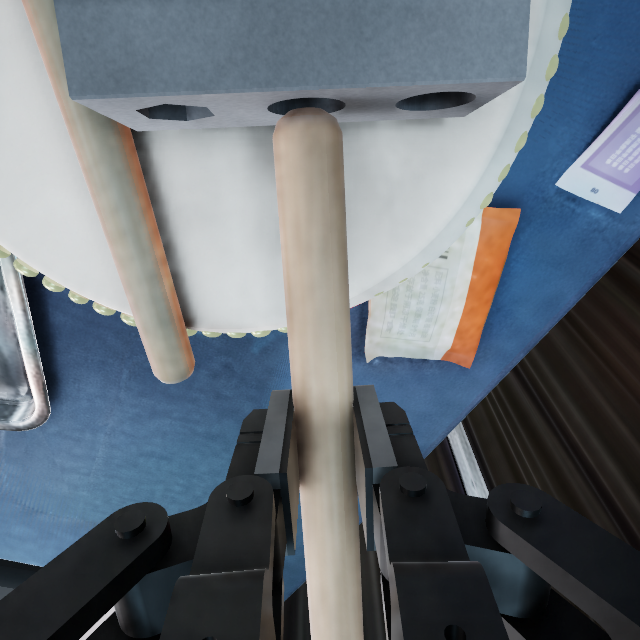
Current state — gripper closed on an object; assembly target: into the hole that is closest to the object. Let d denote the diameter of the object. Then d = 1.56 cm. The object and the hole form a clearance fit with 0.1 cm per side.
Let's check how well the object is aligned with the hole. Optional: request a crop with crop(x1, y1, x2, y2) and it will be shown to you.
crop(150, 20, 430, 300)
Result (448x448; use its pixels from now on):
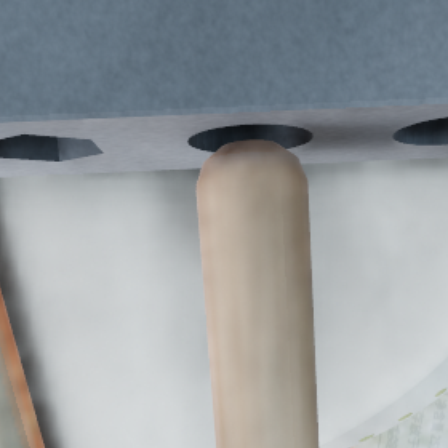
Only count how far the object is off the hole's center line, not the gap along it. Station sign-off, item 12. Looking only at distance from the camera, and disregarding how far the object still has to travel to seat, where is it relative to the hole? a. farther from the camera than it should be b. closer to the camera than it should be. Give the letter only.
b
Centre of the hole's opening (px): [250, 140]
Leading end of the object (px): [249, 146]
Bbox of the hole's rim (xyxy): [187, 124, 313, 153]
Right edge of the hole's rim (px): [313, 137]
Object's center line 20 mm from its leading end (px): [258, 295]
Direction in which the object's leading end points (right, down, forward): [-0.06, -0.97, -0.24]
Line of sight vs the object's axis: 78.6 degrees
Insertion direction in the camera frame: [-0.05, -0.97, -0.24]
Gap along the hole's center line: 1.2 mm
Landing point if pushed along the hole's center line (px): [249, 137]
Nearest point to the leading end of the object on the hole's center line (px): [251, 149]
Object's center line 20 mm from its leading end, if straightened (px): [257, 295]
